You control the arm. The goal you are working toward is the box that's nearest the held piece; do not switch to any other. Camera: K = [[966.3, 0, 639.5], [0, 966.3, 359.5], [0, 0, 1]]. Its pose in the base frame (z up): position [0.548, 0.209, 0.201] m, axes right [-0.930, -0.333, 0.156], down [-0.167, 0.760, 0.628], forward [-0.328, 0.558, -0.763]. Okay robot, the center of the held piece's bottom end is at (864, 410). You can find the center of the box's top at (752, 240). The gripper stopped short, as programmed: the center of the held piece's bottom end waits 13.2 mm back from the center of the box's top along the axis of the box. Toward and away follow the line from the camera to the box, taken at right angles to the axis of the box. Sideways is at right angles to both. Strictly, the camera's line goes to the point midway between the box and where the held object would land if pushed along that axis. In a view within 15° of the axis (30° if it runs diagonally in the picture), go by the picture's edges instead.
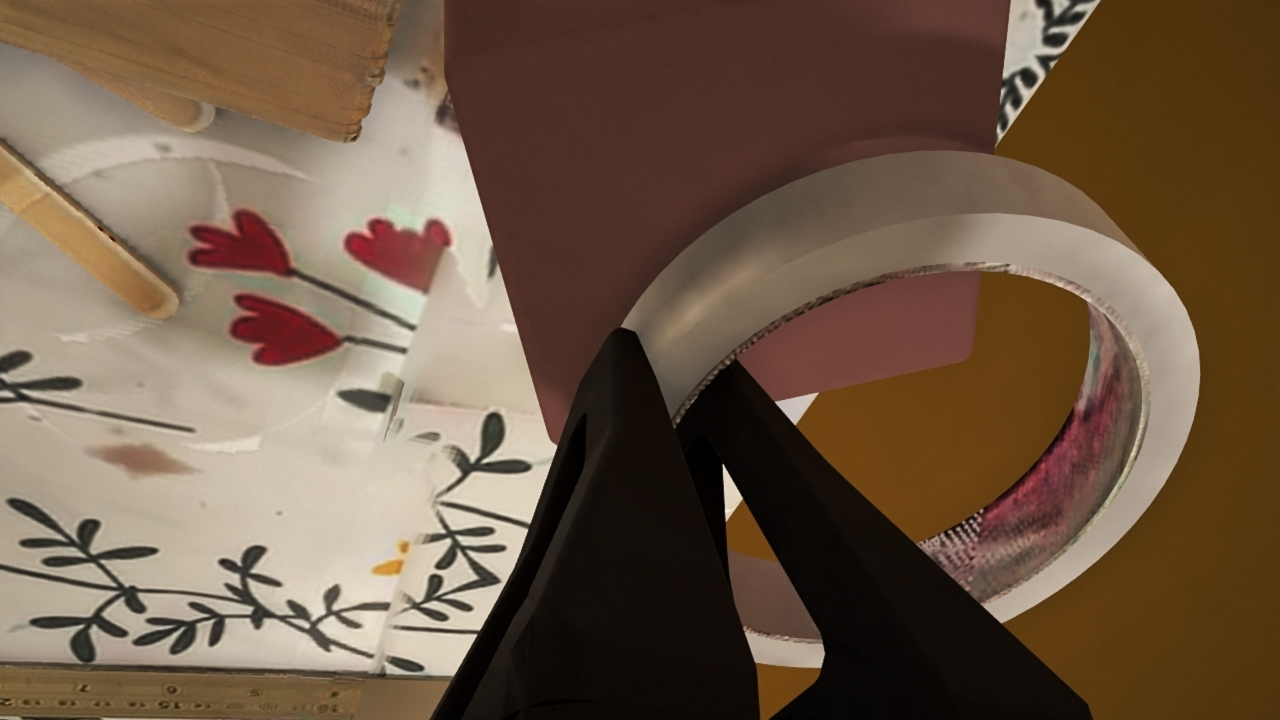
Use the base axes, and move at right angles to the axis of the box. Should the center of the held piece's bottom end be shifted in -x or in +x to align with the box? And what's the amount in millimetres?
+x, 27.4 mm
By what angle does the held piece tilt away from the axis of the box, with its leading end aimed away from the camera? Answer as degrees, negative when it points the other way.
3
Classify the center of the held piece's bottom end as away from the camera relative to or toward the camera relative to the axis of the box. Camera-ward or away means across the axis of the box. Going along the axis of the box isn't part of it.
away
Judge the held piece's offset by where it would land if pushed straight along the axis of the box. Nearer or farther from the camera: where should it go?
nearer
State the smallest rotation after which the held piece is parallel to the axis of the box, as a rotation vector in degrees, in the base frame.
[0, -4, 0]
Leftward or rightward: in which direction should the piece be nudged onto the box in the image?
Leftward
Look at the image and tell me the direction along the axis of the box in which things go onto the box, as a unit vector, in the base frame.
[0.00, 0.00, -1.00]
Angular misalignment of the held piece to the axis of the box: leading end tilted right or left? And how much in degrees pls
right, 3°
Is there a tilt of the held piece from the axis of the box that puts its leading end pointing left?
no
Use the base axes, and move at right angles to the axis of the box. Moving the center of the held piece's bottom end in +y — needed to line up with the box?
no
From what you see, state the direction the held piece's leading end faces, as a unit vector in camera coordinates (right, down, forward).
[-0.08, -0.62, 0.78]
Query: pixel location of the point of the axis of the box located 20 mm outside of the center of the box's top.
(785, 312)
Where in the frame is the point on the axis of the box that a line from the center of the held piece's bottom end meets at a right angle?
(773, 286)
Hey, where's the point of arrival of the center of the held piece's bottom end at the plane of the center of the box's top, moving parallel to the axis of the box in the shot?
(840, 362)
